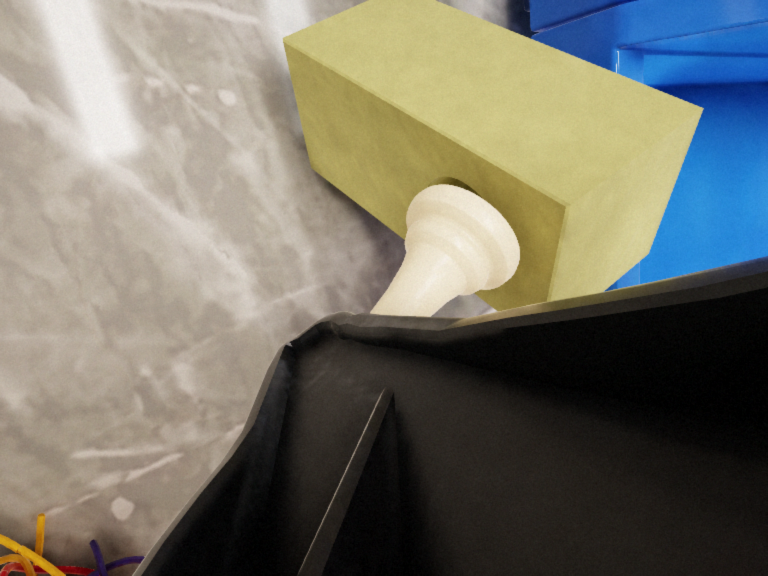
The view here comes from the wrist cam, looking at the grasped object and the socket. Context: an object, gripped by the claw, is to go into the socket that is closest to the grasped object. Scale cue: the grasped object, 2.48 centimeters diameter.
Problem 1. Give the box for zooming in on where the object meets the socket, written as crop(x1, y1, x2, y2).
crop(380, 20, 730, 370)
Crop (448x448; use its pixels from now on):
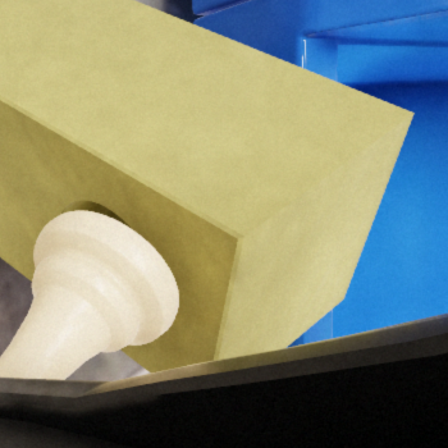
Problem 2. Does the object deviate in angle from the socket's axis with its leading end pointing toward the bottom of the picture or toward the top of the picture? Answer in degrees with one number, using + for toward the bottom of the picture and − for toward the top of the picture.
-13.7
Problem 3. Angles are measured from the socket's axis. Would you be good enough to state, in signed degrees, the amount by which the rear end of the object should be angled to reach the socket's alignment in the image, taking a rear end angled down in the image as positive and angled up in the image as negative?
-13.7°
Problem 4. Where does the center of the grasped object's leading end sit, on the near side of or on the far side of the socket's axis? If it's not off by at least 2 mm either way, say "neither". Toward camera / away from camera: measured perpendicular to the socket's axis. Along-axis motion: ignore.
Near side
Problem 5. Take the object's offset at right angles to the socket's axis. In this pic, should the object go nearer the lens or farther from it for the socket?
Farther
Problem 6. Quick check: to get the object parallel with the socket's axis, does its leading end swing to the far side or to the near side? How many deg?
2.8° to the near side
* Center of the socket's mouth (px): (107, 268)
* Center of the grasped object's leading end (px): (111, 270)
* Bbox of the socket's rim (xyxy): [57, 200, 164, 332]
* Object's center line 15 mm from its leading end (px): (57, 337)
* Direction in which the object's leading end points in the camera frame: [0.60, -0.69, 0.40]
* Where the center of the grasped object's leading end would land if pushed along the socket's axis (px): (155, 240)
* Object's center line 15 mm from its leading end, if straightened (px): (39, 319)
